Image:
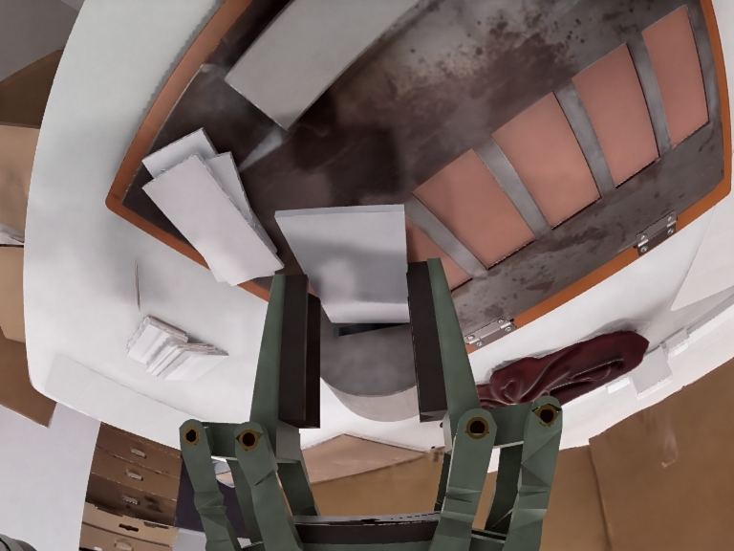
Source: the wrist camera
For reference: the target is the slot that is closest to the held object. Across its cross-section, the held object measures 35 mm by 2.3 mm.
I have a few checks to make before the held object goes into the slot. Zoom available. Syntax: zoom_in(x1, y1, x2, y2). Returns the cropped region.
zoom_in(250, 120, 510, 380)
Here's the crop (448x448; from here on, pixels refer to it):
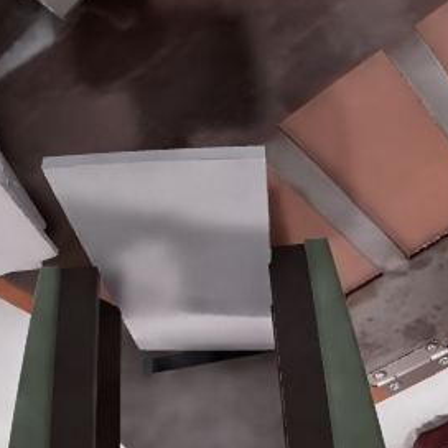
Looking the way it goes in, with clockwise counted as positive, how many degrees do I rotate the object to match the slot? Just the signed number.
-9
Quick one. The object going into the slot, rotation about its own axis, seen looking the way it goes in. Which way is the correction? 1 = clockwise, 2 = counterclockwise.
2
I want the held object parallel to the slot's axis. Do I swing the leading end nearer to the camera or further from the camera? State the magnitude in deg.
13 degrees nearer
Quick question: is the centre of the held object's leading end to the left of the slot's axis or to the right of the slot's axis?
left
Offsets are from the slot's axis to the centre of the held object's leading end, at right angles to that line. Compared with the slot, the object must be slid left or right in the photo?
Right
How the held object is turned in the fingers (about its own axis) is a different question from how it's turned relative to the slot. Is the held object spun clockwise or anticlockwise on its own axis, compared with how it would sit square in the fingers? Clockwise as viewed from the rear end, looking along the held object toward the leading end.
clockwise
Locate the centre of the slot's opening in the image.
(220, 353)
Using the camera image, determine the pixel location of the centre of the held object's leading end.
(206, 346)
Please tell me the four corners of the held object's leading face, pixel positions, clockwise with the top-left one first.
(140, 341), (274, 341), (274, 349), (140, 349)
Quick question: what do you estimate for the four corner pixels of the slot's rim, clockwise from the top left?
(151, 358), (288, 332), (291, 347), (152, 373)
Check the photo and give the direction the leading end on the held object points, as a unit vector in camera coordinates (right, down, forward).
[0.12, 0.49, 0.86]
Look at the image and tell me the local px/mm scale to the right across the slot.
3.8
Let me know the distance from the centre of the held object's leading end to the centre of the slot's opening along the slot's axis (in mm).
5.0
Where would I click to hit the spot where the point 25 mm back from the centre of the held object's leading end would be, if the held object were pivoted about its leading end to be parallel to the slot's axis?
(181, 284)
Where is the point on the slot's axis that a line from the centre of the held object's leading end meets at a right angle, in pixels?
(216, 343)
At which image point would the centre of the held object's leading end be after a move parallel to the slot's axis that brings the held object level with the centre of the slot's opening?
(210, 356)
